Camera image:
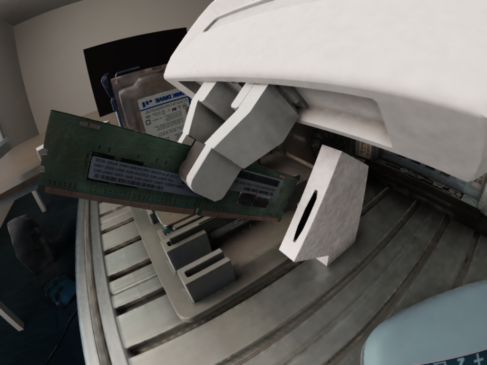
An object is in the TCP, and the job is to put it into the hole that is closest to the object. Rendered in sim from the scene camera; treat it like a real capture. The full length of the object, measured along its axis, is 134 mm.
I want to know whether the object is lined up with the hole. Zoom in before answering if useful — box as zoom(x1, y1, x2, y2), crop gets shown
zoom(130, 50, 360, 280)
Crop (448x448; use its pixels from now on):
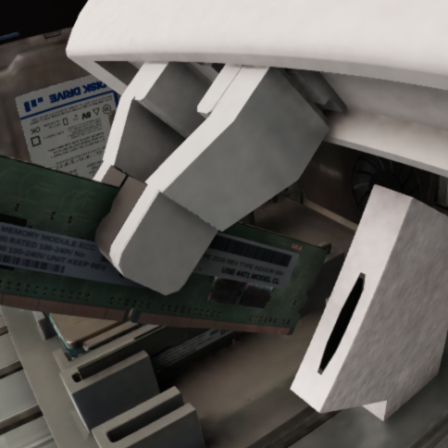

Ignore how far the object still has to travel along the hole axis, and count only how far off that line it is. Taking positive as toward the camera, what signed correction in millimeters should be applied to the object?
+13.4 mm

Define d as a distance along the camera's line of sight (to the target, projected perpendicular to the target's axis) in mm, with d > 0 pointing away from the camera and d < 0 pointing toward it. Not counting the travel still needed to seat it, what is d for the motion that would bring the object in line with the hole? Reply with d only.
-13.4

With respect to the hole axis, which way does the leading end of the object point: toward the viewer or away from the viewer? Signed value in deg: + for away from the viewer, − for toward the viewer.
+1

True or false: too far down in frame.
False

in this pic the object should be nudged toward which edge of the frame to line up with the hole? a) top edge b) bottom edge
b

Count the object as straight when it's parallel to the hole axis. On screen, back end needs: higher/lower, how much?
Lower, 2°

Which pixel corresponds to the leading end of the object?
(309, 292)

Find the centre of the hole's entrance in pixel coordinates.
(341, 325)

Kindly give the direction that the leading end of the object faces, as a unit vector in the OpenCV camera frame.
[0.75, 0.17, 0.64]

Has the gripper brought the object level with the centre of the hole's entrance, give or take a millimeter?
yes

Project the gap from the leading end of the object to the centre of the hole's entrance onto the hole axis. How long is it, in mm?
1.0 mm

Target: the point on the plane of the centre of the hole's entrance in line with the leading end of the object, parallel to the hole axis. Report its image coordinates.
(310, 292)

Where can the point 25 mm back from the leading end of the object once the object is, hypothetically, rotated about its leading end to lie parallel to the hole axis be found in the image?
(254, 285)
